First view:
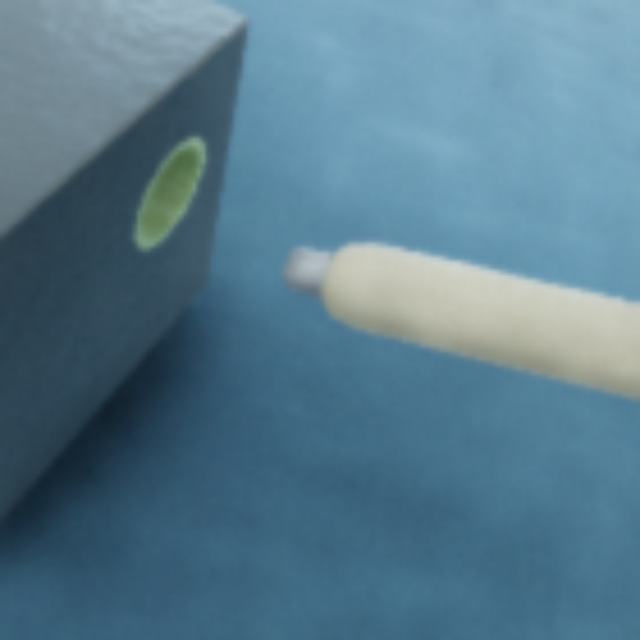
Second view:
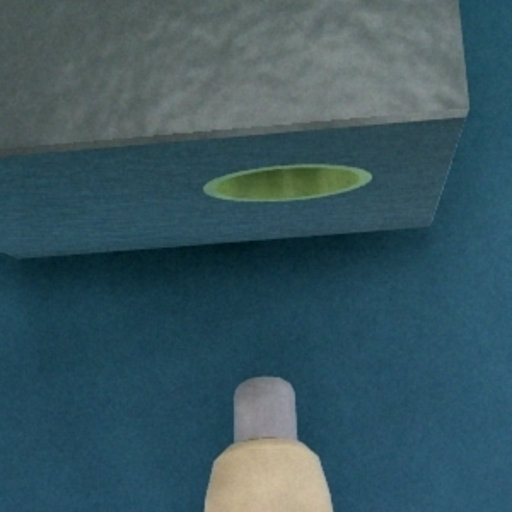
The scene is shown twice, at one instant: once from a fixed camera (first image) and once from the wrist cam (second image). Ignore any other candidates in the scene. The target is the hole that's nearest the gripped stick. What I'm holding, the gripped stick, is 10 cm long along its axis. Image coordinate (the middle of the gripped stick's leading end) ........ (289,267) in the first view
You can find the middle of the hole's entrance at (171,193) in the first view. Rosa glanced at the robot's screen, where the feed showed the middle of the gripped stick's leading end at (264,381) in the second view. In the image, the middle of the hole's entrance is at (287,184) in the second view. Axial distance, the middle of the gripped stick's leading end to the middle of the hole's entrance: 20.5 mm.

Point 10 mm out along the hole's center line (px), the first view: (235,223)
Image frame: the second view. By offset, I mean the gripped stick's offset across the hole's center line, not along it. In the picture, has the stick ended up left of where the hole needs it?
Yes
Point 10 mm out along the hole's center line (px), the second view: (293,277)
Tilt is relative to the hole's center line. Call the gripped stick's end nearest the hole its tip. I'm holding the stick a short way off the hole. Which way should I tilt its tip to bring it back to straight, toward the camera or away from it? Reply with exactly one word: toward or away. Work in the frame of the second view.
toward
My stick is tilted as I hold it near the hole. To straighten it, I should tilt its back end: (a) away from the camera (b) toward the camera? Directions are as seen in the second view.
a
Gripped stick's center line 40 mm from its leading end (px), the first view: (554,329)
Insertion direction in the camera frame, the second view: [-0.06, -0.98, 0.19]
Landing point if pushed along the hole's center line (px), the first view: (156,205)
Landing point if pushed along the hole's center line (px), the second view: (252,186)
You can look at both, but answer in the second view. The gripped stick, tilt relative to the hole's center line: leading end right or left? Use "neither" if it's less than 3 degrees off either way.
neither
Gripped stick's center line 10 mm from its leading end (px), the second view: (266,479)
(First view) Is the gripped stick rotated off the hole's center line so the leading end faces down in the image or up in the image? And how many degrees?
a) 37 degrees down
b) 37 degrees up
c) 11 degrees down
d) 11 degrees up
c
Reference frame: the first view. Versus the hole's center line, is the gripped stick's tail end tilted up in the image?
Yes
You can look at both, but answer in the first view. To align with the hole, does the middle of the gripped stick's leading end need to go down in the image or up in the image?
Up
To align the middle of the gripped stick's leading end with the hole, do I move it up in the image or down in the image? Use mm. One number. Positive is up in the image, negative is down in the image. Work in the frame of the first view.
+2.4
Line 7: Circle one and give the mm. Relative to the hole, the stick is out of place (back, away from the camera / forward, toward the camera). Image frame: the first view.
Forward, toward the camera, 2.9 mm
